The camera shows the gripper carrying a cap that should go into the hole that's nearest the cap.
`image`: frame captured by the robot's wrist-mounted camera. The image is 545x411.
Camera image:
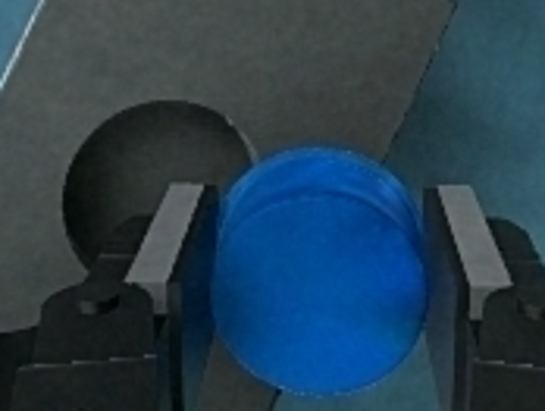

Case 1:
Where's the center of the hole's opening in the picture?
(167, 202)

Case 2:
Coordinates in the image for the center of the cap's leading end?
(319, 246)

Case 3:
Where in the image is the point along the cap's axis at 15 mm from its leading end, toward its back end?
(319, 292)

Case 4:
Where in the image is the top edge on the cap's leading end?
(319, 144)

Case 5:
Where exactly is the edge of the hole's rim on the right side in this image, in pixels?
(268, 196)

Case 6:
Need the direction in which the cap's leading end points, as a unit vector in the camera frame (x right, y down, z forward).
[0.02, -0.24, 0.97]

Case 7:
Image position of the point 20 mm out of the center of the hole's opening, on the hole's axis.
(185, 231)

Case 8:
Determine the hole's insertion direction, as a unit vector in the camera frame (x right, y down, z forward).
[-0.25, -0.08, 0.96]

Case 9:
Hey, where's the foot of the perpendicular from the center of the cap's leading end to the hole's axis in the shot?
(185, 232)

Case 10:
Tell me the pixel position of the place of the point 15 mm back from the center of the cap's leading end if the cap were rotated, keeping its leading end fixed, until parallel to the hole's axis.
(349, 274)

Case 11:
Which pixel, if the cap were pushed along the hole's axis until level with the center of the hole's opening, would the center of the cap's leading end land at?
(287, 216)

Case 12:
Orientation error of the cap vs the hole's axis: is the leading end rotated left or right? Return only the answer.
right

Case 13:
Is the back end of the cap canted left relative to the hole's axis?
yes

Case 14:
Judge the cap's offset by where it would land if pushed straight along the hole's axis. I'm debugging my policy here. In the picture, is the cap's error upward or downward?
Downward

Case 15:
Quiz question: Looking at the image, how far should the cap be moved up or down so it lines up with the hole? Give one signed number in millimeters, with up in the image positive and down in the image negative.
+3.6 mm

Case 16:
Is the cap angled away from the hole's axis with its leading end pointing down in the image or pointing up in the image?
up

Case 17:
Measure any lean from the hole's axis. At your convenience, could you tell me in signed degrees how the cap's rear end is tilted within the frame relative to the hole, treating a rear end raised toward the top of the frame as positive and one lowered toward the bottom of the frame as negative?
-9°
